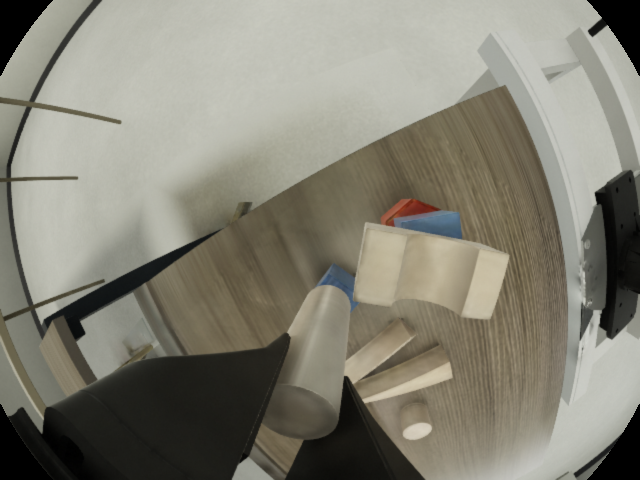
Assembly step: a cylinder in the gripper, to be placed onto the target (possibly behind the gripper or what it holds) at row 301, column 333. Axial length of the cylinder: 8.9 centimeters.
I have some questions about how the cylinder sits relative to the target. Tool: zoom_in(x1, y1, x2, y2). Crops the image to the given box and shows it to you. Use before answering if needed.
zoom_in(190, 230, 410, 450)
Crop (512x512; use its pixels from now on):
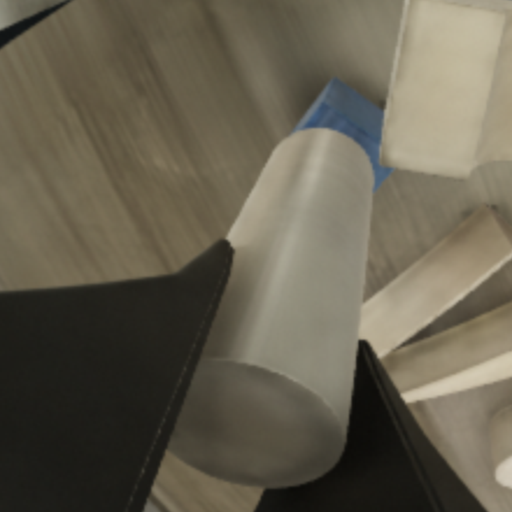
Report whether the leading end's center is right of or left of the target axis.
left
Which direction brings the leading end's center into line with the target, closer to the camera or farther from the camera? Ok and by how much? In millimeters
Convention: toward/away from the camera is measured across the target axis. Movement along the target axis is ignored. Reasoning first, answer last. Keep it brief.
Leading end at [320, 177], target at [334, 166]
Gap along the axis ≈ 13.9 mm
Pushed straight on, it lands at [326, 158]
Its miss has a component of 4.7 px closer to the camera
Scale that way ≈ 3.1 px/mm
Offset = 4.7 / 3.1 = 1.5 mm
Answer: farther, 1.5 mm
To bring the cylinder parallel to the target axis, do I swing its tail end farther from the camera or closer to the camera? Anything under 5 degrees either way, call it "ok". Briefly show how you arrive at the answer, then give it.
Leading end at [320, 177]
50 mm back along its center line: [287, 283]
If it were straight, that would be at [284, 281]
The difference has a component of 1.2 px farther from the camera
At about 4.07 px/mm, that's 1.2 / 4.07 = 0.3 mm
Its tail end leans asin(0.3 / 50) = 0° that way
Answer: ok
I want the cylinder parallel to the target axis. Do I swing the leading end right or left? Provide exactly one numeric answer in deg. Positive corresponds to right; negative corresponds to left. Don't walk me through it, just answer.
1
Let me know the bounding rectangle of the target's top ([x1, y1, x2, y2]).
[267, 100, 404, 226]
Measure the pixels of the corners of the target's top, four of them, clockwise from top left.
[322, 100], [404, 158], [345, 226], [267, 172]
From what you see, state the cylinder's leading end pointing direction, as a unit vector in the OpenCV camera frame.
[0.15, -0.16, 0.98]
